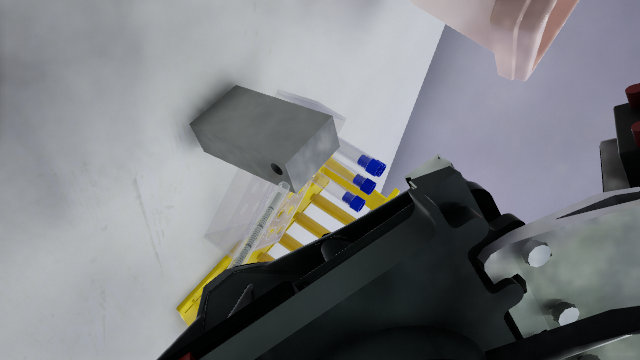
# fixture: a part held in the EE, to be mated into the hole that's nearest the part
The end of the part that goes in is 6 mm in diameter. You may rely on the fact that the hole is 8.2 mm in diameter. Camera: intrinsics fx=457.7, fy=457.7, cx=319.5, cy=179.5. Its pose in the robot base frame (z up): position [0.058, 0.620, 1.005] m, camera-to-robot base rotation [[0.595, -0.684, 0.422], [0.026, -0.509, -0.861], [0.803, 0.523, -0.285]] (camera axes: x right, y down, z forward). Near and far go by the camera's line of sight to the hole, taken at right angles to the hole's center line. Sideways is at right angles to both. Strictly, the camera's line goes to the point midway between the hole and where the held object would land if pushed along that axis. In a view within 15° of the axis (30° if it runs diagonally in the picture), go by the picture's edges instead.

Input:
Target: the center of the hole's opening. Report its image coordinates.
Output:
(276,169)
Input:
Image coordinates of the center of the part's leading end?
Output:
(285,184)
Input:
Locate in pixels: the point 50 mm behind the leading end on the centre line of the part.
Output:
(243,255)
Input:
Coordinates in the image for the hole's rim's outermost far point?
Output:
(274,171)
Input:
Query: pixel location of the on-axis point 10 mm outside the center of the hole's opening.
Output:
(264,181)
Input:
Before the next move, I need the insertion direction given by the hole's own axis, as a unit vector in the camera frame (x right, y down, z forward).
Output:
[0.59, -0.66, 0.46]
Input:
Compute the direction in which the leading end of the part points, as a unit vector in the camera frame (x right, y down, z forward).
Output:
[0.33, -0.63, 0.71]
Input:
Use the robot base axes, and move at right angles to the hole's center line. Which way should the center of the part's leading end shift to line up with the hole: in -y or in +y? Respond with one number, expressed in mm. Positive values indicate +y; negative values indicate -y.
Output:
3.3
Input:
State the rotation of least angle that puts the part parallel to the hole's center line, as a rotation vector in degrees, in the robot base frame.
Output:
[-1, -16, 14]
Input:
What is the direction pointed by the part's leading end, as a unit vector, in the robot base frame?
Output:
[0.92, -0.28, -0.27]
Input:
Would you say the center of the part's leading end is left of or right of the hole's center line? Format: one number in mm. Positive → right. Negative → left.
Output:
8.8
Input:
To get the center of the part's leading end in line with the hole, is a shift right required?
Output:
no
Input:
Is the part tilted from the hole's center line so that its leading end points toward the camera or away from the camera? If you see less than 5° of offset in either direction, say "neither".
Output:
away
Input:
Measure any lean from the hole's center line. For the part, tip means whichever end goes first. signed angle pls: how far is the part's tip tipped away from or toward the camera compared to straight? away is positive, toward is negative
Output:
+19.2°
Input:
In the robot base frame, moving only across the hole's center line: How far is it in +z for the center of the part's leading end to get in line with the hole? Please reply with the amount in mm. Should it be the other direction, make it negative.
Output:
-8.2
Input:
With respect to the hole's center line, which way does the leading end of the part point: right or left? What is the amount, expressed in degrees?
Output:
left, 8.8°
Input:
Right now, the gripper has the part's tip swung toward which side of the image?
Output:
Left
